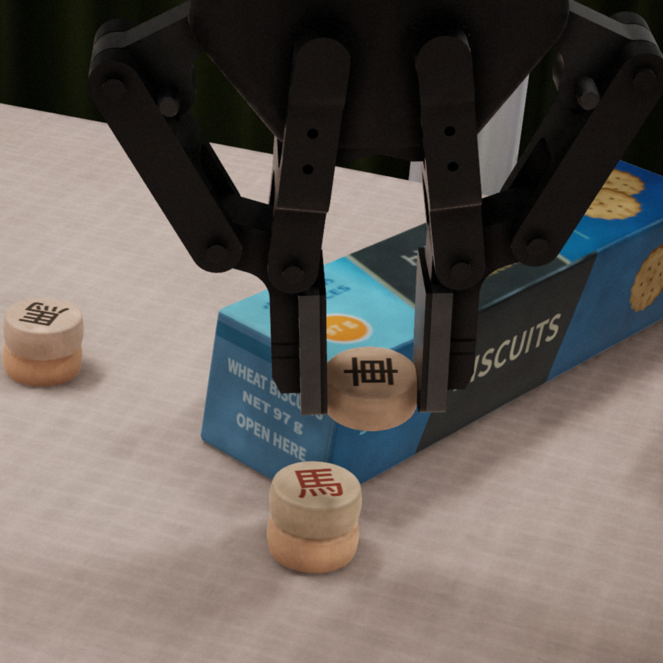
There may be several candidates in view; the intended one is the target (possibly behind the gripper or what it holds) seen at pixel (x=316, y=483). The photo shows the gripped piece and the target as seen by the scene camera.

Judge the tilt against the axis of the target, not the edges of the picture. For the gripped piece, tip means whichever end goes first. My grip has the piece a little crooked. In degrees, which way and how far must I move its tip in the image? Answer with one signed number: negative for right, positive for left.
3°
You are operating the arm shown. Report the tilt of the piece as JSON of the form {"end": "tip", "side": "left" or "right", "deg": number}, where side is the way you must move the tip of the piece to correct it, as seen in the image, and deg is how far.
{"end": "tip", "side": "left", "deg": 3}
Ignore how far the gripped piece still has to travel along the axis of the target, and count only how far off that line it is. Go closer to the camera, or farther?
Farther.
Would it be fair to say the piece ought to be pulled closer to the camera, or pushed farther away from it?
pushed
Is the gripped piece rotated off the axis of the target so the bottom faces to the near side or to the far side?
far side
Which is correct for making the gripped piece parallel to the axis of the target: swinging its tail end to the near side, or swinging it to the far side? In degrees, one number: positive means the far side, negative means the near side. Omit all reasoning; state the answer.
6
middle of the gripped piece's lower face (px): (369, 404)
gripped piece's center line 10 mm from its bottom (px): (370, 373)
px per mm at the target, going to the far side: 2.0
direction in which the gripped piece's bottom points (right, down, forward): [-0.01, 0.83, 0.55]
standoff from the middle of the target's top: 31.0 mm
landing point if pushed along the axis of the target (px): (360, 505)
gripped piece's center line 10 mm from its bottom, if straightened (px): (372, 371)
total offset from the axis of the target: 15.2 mm
